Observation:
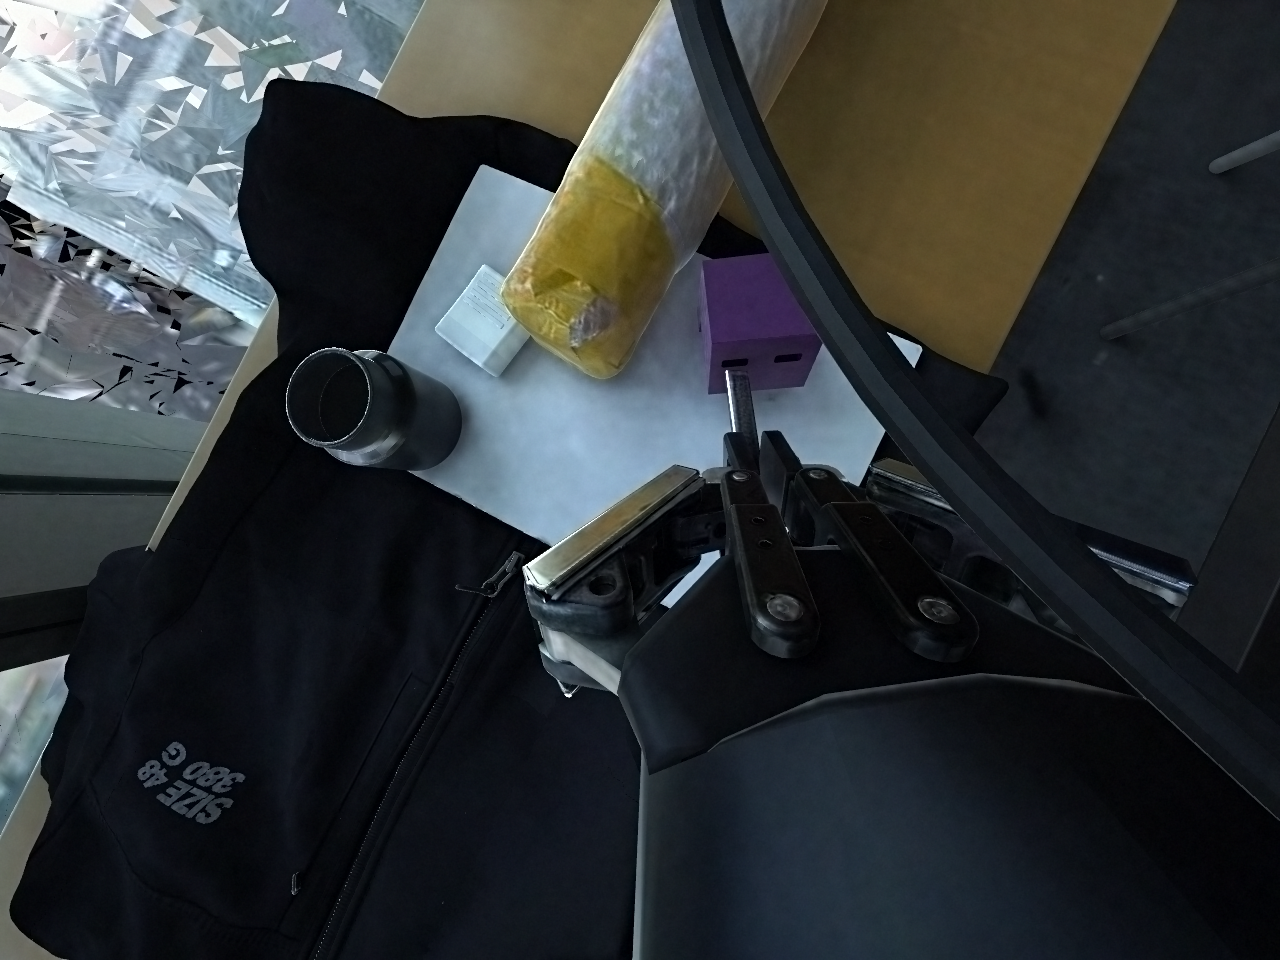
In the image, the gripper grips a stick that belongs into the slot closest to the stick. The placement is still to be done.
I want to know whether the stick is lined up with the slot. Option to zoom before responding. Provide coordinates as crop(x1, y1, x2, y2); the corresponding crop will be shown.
crop(680, 320, 800, 440)
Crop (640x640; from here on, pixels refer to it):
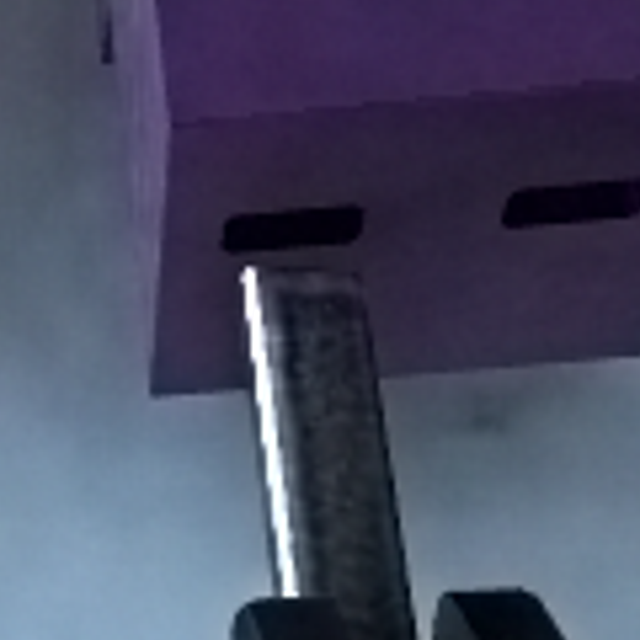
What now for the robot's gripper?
Twist the stick 13° anticlockwise, as seen from its rear end. Then push it straight in.
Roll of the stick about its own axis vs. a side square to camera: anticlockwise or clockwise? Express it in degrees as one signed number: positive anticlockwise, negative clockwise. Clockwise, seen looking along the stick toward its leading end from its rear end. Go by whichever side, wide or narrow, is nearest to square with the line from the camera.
-23
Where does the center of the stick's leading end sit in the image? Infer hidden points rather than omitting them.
(297, 277)
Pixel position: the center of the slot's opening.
(292, 229)
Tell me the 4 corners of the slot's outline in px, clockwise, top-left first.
(224, 216), (367, 203), (359, 242), (219, 255)
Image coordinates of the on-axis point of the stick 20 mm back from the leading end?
(325, 477)
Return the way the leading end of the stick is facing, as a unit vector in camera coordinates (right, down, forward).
[-0.02, -0.92, 0.38]
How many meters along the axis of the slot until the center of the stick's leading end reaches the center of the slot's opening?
0.0051 m
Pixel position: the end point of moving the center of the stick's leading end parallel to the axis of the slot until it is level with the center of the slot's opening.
(291, 229)
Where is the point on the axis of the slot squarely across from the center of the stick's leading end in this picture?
(299, 278)
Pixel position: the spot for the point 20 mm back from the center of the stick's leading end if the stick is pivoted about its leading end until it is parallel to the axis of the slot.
(325, 479)
